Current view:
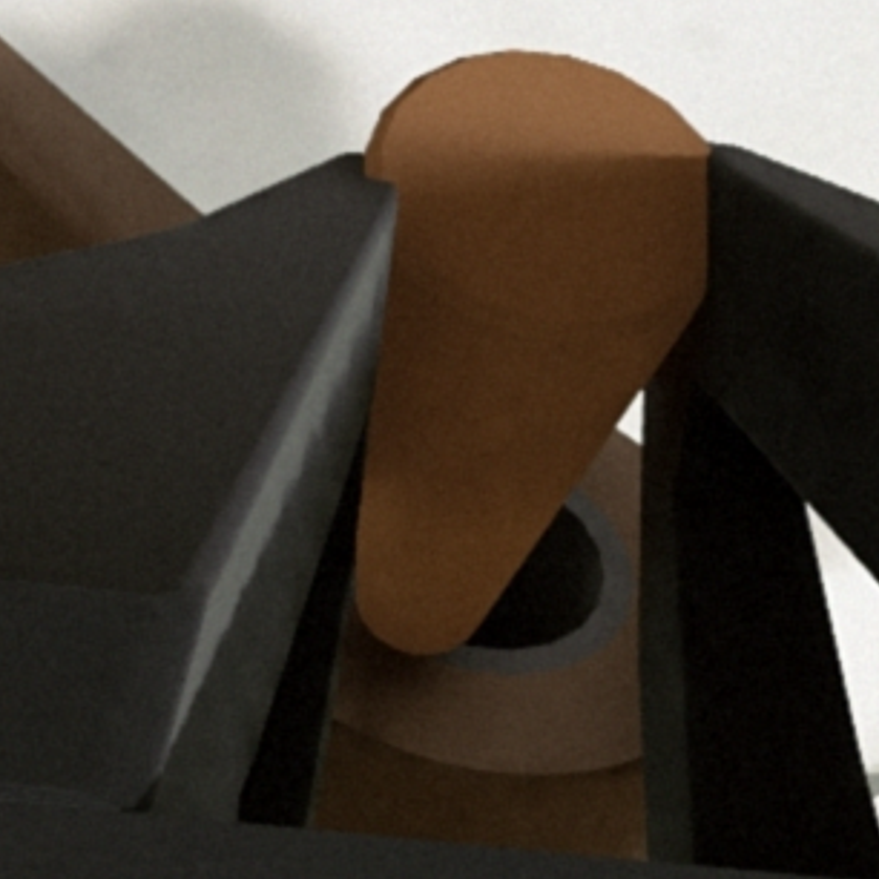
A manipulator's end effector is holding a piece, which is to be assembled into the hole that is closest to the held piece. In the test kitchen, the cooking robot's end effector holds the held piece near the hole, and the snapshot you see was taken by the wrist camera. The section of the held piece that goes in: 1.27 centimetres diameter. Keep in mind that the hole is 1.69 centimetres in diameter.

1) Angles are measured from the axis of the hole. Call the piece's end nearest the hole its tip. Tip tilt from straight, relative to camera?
16° away from the camera.
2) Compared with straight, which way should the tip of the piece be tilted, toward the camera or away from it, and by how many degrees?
Toward the camera, 16°
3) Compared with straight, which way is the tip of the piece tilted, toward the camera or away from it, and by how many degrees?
Away from the camera, 16°
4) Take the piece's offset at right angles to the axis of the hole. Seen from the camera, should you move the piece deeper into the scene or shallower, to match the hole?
Deeper
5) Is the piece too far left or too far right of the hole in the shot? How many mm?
Left, 2.3 mm
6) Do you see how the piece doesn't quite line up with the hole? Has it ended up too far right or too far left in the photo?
It's ended up too far left.
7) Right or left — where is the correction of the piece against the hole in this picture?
Right
